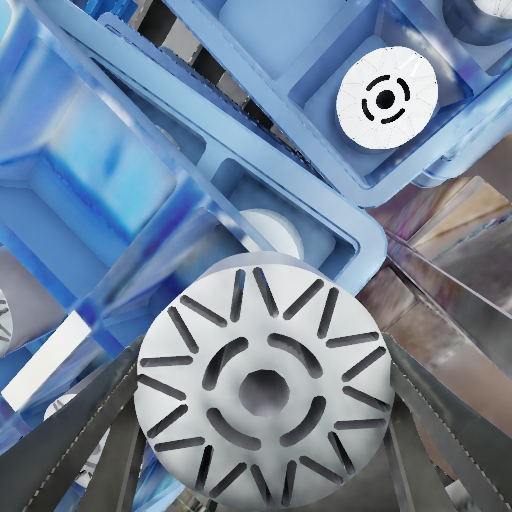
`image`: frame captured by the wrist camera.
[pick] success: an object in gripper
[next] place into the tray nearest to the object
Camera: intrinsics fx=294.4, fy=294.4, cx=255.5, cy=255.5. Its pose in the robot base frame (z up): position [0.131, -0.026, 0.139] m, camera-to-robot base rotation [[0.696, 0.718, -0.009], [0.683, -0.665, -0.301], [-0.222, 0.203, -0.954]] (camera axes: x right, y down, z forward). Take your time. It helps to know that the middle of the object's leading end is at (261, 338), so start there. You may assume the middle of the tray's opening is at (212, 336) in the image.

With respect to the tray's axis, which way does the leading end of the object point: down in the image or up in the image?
Down
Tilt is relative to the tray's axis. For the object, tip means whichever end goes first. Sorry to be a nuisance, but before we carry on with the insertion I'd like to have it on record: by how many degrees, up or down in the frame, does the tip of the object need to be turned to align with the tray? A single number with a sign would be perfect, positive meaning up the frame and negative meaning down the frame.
+6.0°
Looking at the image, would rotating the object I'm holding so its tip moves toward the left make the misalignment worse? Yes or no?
Yes
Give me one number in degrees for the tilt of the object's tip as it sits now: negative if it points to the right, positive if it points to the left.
+12.6°
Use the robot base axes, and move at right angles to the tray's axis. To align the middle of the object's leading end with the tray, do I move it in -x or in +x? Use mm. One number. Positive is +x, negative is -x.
-12
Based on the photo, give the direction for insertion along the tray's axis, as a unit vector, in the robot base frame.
[0.00, 0.00, -1.00]
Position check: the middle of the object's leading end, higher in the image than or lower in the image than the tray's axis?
Higher
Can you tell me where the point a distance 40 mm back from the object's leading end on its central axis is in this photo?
(264, 392)
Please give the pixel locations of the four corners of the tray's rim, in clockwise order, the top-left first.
(201, 200), (350, 355), (221, 449), (97, 319)
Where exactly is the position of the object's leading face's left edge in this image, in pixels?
(173, 336)
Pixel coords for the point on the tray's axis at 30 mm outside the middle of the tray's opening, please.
(188, 366)
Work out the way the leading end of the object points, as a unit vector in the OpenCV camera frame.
[0.00, -0.11, 0.99]
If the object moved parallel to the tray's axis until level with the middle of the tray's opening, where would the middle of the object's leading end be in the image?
(273, 311)
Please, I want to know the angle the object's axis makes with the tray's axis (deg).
14.0 degrees
